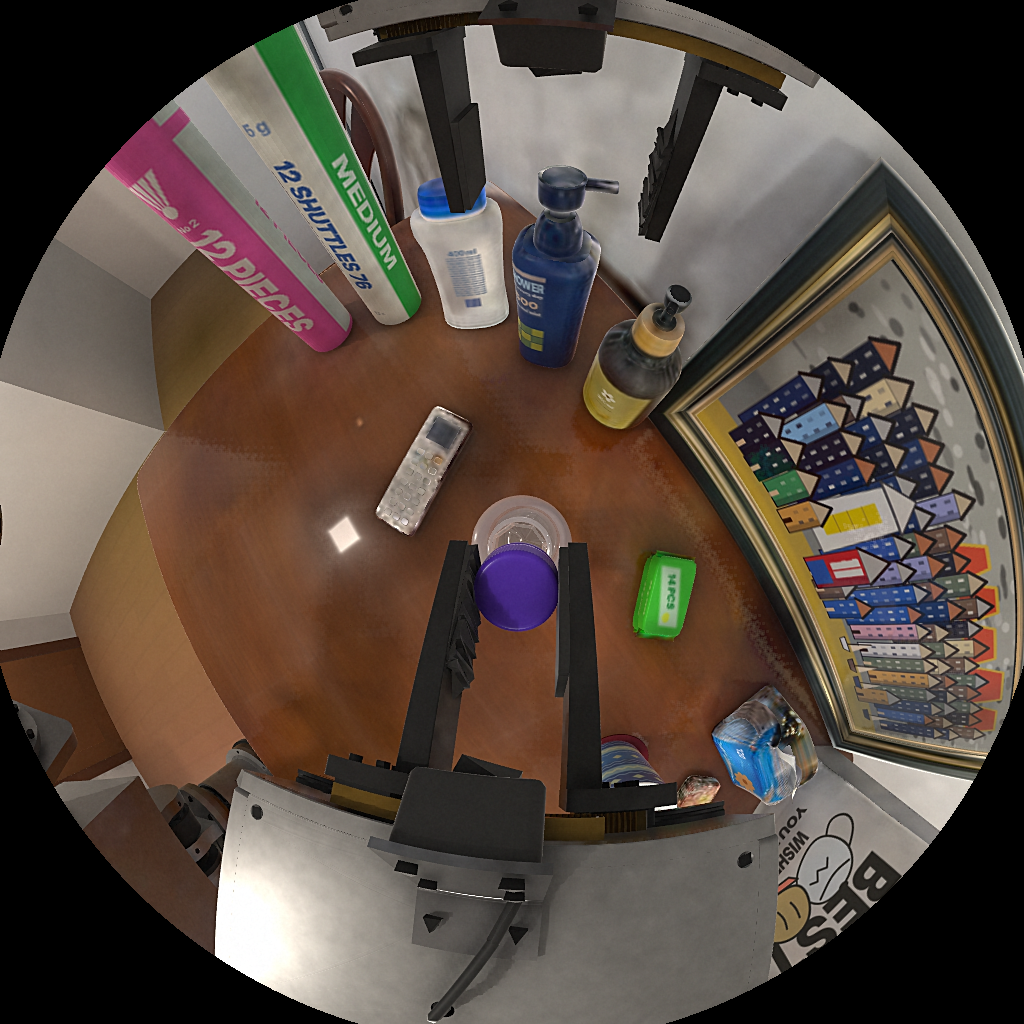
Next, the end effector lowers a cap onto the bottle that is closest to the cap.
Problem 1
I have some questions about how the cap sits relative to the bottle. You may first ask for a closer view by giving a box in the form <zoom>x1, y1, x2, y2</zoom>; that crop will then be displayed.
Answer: <zoom>430, 510, 610, 690</zoom>
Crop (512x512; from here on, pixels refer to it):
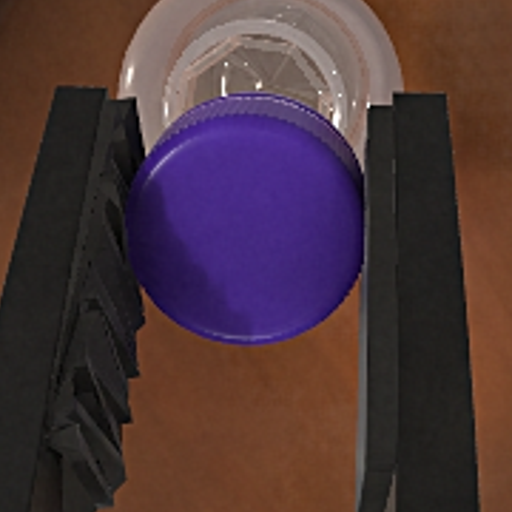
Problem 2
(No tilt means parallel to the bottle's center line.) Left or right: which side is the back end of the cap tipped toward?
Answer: Left
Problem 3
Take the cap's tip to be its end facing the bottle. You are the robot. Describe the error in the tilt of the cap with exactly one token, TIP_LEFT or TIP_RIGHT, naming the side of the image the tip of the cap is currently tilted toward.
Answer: TIP_RIGHT
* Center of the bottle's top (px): [251, 116]
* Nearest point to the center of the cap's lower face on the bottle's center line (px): [246, 122]
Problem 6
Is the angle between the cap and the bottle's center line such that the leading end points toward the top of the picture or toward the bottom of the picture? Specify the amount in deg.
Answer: Up, 9 deg
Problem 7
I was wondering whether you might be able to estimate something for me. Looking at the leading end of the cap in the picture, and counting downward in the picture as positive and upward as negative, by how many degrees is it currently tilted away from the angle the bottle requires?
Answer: -9°
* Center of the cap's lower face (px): [254, 199]
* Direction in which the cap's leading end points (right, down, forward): [0.09, -0.10, 0.99]
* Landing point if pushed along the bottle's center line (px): [257, 183]
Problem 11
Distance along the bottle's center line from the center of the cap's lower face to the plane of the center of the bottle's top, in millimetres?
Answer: Hard to tell from nearly end-on: roughly 14 to 31 mm. A side view would settle it.
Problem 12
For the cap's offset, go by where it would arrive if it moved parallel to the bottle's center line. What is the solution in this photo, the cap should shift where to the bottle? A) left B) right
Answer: A
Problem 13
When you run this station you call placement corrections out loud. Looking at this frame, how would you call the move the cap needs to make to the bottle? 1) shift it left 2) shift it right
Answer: 1
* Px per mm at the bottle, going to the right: 6.6
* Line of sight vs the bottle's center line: 3 deg
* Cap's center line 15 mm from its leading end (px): [245, 233]
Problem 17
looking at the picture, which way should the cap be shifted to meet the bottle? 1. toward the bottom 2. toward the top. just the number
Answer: 2
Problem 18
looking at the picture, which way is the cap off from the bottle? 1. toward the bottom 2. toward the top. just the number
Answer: 1
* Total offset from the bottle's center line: 10.3 mm
